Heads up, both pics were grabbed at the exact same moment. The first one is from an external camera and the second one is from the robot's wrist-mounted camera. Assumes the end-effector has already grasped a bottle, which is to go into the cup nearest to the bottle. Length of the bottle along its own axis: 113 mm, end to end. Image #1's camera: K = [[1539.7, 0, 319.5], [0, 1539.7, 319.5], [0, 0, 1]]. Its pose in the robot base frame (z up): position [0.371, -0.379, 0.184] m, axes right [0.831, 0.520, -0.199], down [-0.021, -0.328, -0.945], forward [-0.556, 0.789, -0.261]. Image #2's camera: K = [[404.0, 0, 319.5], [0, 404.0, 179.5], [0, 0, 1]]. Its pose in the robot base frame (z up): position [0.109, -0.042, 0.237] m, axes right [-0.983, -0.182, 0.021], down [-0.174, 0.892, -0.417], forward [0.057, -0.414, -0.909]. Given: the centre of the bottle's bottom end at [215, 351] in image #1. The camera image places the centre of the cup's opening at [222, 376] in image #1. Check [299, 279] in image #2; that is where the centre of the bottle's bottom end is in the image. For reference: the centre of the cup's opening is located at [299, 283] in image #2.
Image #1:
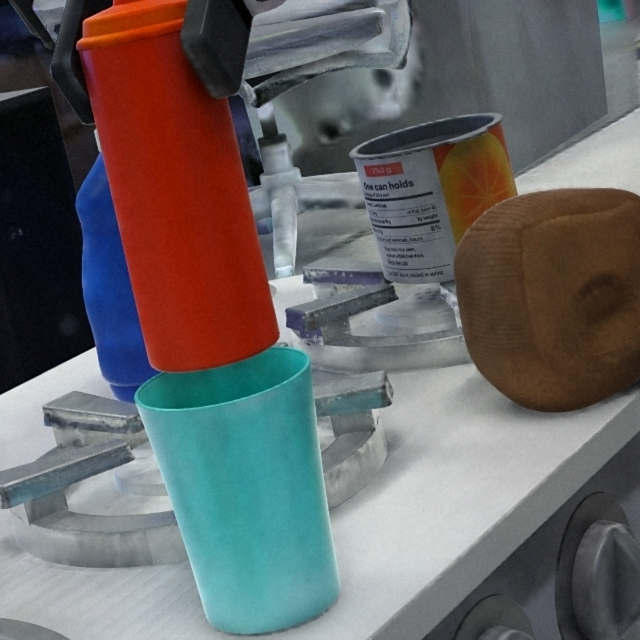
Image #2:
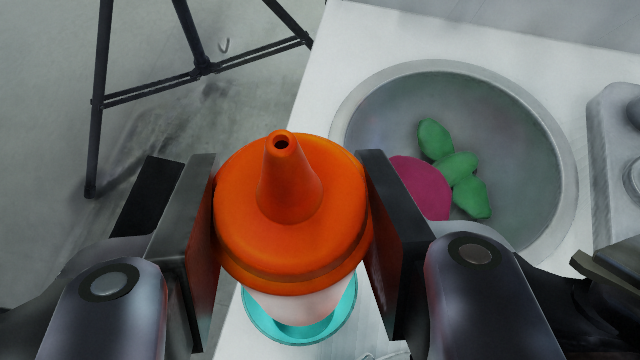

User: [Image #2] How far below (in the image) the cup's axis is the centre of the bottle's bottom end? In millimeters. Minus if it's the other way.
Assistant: 0
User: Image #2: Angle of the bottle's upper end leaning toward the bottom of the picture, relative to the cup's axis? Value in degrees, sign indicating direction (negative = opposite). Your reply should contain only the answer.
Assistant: +1
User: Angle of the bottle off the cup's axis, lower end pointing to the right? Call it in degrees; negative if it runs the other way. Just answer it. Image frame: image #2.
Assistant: 0
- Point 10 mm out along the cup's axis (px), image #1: [214, 341]
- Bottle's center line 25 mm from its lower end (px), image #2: [298, 266]
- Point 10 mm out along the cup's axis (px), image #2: [298, 278]
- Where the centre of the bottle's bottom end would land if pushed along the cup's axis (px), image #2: [299, 282]
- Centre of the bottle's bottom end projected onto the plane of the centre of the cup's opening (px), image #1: [221, 376]
